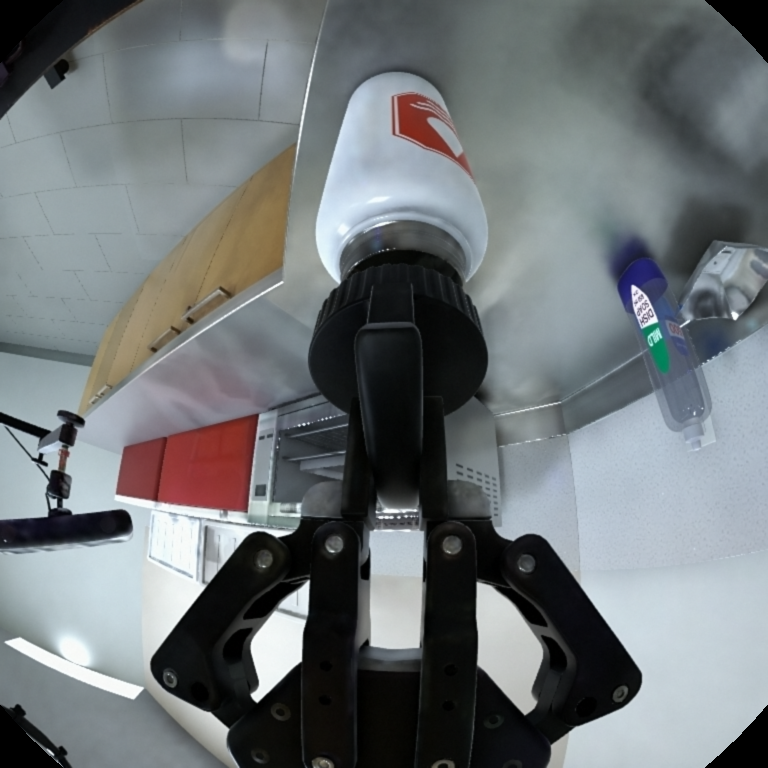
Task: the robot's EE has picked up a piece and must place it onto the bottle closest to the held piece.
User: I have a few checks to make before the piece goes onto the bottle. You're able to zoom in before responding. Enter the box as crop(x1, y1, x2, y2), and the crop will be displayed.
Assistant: crop(220, 240, 660, 680)
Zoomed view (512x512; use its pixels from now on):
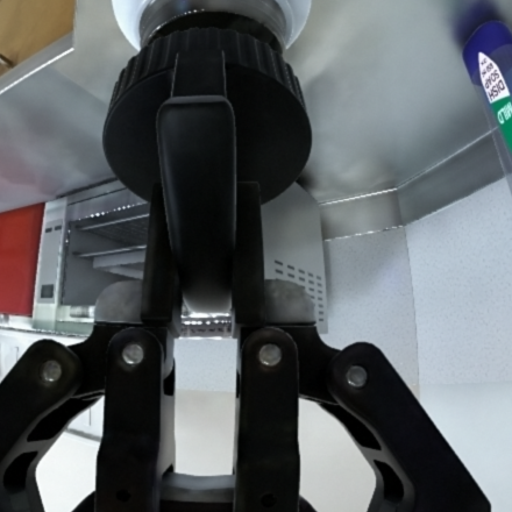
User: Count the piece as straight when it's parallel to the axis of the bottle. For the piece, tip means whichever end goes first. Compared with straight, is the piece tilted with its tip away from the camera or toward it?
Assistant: It's tilted with its tip away from the camera.
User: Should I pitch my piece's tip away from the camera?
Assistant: No.
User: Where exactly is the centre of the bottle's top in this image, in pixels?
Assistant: x=213, y=62
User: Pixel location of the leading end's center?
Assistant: x=207, y=112
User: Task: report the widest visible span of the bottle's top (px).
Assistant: 146
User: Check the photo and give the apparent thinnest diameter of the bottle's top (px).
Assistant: 93
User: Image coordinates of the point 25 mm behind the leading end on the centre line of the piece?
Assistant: x=207, y=162
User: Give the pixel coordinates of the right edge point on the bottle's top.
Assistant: x=286, y=62
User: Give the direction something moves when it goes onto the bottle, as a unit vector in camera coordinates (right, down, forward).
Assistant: [0.01, -0.91, 0.42]
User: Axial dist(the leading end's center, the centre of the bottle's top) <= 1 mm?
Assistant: No
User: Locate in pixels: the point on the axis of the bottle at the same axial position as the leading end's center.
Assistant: x=215, y=112
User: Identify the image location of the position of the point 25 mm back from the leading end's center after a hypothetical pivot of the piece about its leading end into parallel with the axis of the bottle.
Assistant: x=208, y=176
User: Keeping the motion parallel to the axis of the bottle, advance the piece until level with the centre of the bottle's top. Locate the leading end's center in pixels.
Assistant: x=206, y=62
